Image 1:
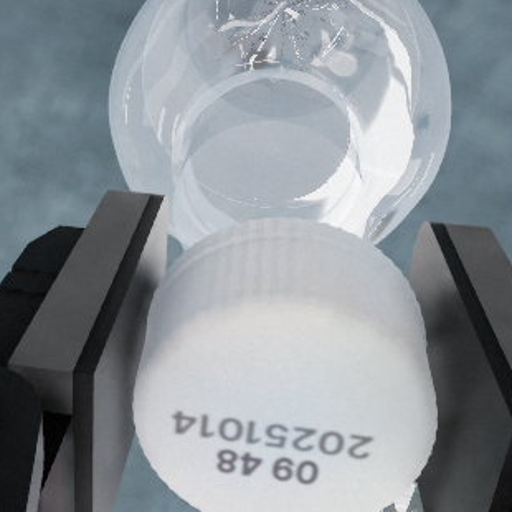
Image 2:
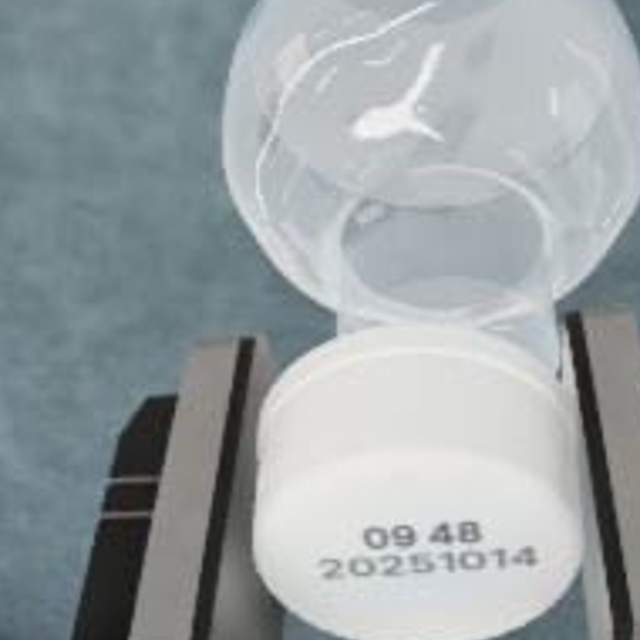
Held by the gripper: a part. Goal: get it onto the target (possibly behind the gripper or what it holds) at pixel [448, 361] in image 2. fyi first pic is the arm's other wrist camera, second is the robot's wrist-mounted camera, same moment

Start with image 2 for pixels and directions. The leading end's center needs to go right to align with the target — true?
Yes
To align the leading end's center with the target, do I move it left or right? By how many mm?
Right, 3 mm
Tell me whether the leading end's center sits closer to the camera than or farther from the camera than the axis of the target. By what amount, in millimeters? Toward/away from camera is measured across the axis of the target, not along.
Closer, 7 mm
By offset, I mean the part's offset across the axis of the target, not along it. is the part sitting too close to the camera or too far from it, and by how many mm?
too close to the camera, 7 mm
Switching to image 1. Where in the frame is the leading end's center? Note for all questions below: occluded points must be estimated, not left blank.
(282, 338)
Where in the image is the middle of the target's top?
(268, 213)
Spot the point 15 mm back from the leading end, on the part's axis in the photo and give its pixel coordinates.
(280, 431)
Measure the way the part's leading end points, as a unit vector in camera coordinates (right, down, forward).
[0.12, -0.44, 0.89]
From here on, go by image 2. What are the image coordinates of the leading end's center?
(417, 440)
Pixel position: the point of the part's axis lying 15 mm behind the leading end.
(418, 568)
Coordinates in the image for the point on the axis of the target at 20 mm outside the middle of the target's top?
(455, 505)
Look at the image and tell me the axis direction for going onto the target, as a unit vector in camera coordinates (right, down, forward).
[-0.01, -0.69, 0.72]
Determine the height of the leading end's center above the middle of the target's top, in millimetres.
17 mm
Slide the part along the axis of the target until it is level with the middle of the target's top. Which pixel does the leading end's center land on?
(415, 316)
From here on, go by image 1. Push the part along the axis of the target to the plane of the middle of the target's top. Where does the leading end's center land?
(284, 265)
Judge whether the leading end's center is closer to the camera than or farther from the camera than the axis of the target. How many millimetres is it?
Farther, 7 mm
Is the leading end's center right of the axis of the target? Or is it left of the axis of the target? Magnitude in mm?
Right, 2 mm
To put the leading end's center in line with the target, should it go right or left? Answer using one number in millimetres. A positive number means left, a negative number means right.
2
